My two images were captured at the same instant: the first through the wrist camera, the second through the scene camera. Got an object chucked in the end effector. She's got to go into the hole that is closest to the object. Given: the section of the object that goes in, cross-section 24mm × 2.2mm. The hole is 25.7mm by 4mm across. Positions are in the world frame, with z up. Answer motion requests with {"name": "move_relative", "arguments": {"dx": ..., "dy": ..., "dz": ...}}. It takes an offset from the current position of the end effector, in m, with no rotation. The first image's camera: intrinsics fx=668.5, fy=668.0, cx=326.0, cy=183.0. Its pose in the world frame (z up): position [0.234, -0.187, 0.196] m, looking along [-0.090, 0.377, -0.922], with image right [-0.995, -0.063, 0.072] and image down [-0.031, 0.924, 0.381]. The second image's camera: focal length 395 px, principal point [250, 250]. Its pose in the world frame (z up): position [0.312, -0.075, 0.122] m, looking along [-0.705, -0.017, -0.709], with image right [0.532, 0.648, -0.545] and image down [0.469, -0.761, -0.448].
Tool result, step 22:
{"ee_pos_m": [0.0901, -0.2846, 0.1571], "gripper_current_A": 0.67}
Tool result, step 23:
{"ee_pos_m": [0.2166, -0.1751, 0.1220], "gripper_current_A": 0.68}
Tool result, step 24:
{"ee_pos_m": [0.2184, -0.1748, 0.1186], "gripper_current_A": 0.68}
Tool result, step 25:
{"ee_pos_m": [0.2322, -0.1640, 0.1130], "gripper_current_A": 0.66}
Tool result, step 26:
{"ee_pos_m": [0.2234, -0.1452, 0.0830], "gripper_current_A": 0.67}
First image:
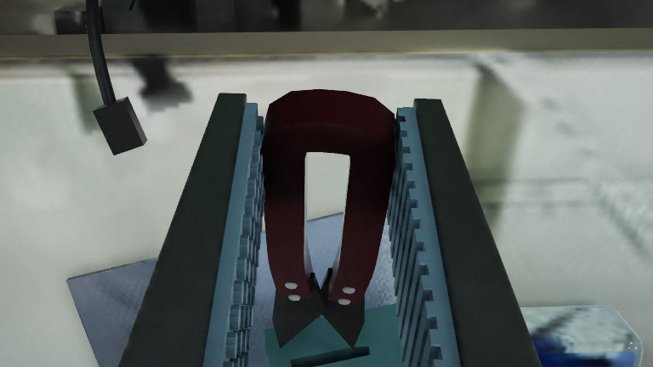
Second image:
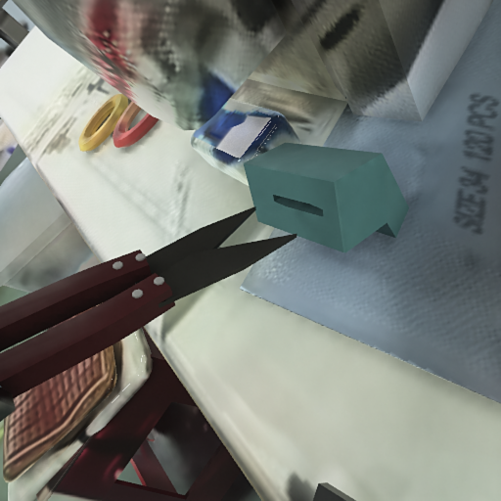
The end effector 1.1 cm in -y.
{"name": "move_relative", "arguments": {"dx": 0.0000, "dy": -0.0110, "dz": 0.0000}}
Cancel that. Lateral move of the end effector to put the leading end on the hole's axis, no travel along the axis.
{"name": "move_relative", "arguments": {"dx": -0.0037, "dy": -0.0014, "dz": -0.0015}}
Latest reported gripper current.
0.67 A
